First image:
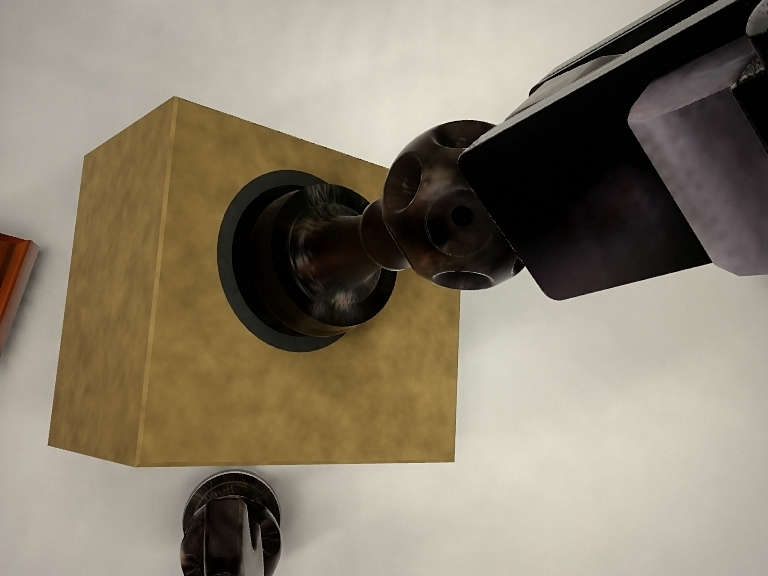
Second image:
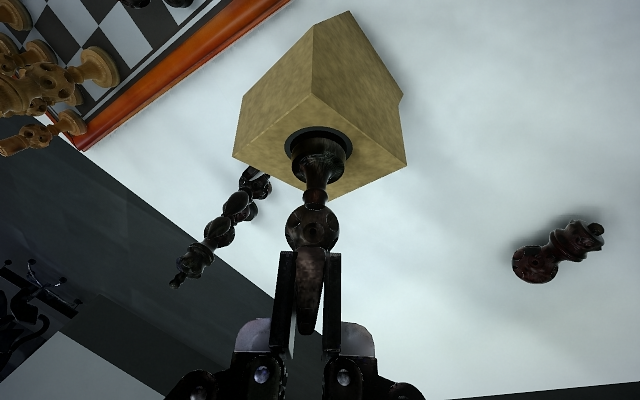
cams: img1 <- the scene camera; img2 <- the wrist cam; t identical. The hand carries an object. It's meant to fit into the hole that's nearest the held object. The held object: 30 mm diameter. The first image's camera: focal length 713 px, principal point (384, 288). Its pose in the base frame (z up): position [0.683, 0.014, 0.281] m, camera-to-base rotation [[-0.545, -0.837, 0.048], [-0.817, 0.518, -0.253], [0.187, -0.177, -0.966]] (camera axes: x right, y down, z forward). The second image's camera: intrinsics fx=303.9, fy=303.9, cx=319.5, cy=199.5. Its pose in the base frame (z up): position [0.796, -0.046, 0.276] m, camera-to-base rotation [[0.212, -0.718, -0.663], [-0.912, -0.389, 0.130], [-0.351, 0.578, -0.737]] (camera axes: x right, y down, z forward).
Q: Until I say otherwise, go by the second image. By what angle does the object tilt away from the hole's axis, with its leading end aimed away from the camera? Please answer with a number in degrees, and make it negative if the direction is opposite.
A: 8
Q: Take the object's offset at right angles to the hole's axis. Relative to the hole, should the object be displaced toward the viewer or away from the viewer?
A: Toward the viewer
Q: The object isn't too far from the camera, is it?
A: Yes, it is.
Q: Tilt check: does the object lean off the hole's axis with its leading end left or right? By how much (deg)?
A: 1 degree right
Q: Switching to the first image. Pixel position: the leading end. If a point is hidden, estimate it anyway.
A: (315, 264)
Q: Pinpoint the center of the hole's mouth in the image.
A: (300, 260)
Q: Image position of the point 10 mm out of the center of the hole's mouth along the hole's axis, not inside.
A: (329, 254)
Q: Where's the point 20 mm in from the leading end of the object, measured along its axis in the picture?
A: (369, 240)
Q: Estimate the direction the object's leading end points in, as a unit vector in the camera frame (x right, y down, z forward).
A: [-0.57, 0.19, 0.80]
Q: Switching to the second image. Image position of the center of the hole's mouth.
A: (318, 149)
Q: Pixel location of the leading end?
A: (318, 156)
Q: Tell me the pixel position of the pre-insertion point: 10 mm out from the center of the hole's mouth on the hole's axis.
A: (318, 164)
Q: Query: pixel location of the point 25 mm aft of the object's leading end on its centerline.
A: (316, 192)
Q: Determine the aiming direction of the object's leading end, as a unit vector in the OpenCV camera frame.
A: [0.03, -0.80, 0.59]
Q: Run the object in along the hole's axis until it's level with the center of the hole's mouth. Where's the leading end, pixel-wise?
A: (318, 151)
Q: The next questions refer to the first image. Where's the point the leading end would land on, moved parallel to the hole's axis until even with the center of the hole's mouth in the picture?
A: (304, 266)
